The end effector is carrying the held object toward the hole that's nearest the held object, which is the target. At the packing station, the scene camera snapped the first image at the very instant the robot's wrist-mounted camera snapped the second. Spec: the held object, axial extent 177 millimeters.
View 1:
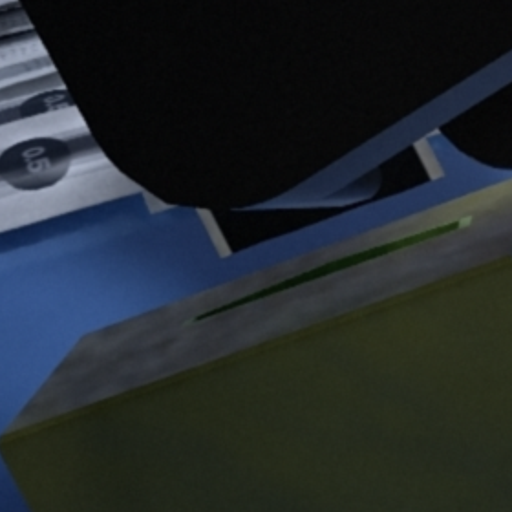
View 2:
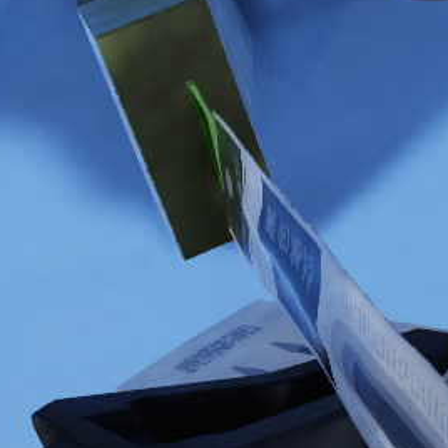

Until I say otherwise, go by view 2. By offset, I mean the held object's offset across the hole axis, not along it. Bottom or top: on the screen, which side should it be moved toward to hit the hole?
top
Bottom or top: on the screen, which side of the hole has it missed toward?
bottom
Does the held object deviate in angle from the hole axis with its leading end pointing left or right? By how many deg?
right, 1 deg
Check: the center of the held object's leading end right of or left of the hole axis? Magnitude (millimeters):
left, 1 mm
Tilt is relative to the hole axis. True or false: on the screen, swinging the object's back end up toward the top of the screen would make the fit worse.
True
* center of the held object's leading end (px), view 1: [329, 217]
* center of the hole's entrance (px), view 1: [325, 269]
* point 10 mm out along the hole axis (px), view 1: [282, 176]
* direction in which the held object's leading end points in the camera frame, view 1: [0.43, 0.88, 0.22]
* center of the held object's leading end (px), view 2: [221, 171]
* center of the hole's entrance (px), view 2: [218, 147]
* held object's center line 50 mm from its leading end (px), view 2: [283, 256]
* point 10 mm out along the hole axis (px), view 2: [230, 163]
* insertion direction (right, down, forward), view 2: [-0.26, -0.35, 0.90]
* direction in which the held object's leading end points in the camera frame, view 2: [-0.24, -0.30, 0.92]
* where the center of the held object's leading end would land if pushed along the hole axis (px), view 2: [215, 163]
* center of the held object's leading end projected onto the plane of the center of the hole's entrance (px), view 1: [351, 265]
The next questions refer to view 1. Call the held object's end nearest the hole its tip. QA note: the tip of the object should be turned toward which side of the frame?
Left
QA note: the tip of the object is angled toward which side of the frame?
Right
